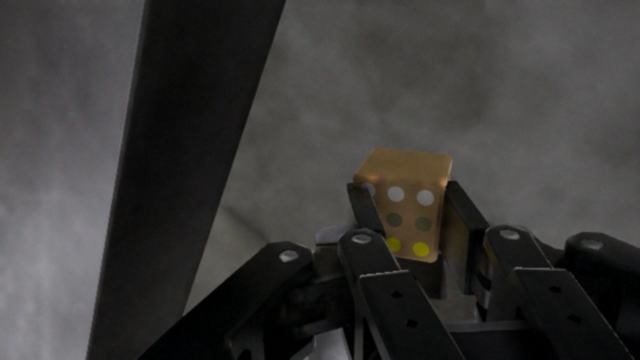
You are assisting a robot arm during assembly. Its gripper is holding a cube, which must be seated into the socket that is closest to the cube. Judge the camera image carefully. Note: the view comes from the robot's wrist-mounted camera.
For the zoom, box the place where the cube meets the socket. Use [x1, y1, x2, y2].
[240, 100, 500, 360]
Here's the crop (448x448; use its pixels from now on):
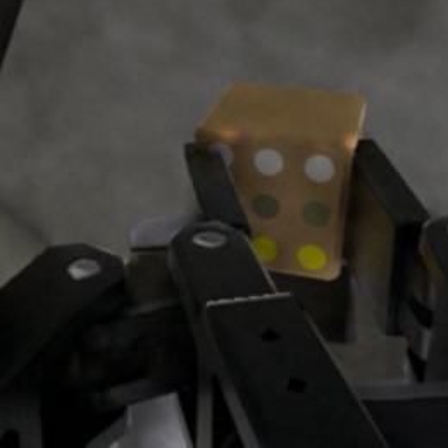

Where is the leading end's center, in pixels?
[276, 237]

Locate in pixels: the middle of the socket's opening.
[281, 295]

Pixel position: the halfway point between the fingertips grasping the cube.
[274, 187]

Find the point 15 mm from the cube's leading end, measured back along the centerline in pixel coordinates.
[280, 173]

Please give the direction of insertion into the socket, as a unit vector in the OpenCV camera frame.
[0.01, 0.93, 0.38]

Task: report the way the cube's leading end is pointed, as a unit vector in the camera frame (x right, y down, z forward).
[0.01, 0.92, 0.40]

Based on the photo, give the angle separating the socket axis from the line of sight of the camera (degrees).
58

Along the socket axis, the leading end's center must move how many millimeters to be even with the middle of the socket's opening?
16 mm

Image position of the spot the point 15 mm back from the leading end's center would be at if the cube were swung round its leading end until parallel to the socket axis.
[280, 172]

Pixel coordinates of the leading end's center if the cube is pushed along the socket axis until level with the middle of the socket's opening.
[272, 300]

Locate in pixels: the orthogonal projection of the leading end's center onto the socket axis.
[285, 232]

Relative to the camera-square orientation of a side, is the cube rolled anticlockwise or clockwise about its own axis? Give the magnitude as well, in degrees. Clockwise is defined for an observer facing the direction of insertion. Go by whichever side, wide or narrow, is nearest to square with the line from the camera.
9° clockwise

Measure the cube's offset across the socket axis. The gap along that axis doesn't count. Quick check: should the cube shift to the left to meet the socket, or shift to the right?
It should shift to the right.

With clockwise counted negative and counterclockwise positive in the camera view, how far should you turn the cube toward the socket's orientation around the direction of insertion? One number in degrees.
+8°

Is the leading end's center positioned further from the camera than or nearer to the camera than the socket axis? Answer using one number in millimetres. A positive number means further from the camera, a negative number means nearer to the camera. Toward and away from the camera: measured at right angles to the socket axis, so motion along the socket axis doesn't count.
-2

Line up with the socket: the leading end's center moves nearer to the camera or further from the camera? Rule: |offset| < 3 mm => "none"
none
